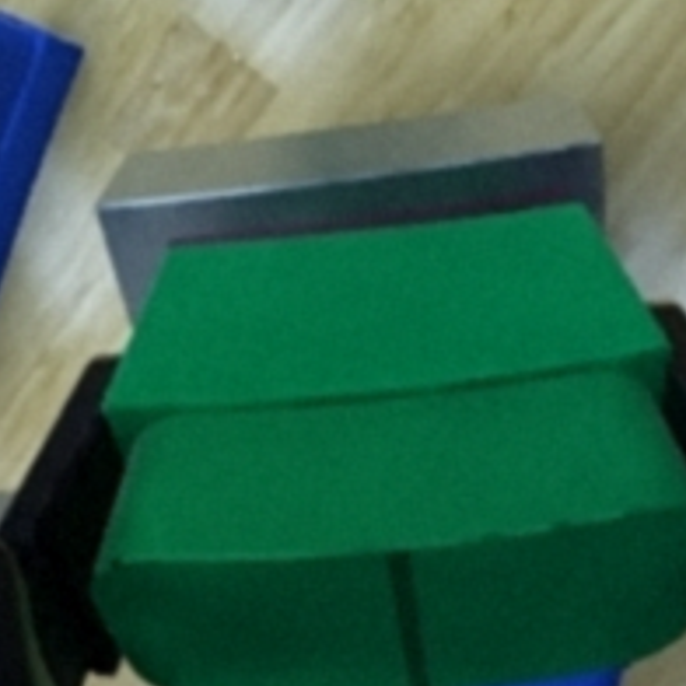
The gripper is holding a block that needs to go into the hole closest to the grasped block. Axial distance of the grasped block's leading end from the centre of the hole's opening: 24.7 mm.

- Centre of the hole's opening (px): (381, 302)
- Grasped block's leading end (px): (385, 316)
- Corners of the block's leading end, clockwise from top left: (164, 246), (585, 200), (585, 367), (206, 408)
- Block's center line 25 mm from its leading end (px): (393, 421)
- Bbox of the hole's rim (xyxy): [197, 203, 550, 384]
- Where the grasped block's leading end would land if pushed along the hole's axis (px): (378, 240)
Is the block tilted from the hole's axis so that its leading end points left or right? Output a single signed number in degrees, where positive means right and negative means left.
0
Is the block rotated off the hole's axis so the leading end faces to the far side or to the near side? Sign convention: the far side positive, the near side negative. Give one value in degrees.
1
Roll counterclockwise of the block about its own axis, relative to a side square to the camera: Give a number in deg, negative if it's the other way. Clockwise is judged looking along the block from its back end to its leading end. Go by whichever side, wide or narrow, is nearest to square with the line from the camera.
2
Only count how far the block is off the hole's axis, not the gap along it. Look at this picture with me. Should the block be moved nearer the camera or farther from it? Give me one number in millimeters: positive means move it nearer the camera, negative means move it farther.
-13.5 mm
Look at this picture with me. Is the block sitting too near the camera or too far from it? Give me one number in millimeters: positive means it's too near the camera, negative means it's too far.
+13.5 mm
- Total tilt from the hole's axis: 1°
